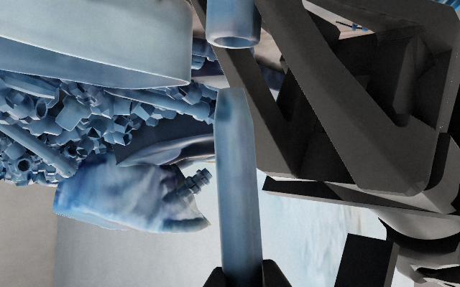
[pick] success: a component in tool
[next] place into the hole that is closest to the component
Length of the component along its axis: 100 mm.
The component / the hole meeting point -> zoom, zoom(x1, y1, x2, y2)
zoom(100, 20, 360, 280)
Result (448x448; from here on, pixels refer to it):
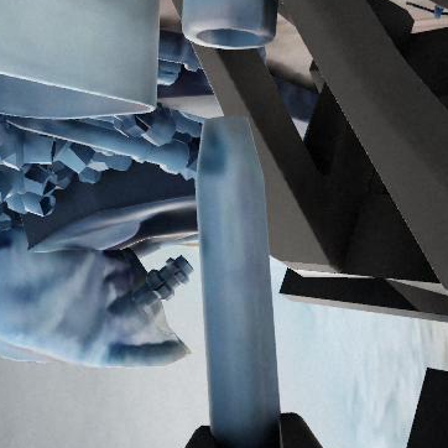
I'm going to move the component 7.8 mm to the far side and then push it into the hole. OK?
No. Tilt the component's tail end 6.7 deg left, pivoting on its leading end. Then make that move, and slide it straight in.
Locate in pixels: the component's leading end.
(225, 119)
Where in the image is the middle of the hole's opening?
(228, 37)
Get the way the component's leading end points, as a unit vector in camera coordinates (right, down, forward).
[-0.07, -1.00, 0.02]
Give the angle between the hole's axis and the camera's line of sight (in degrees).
74.9
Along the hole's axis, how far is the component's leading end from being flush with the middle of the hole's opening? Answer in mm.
14.5 mm
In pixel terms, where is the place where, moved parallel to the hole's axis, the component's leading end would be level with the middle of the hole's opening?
(229, 23)
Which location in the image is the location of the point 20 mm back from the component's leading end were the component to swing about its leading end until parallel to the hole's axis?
(218, 252)
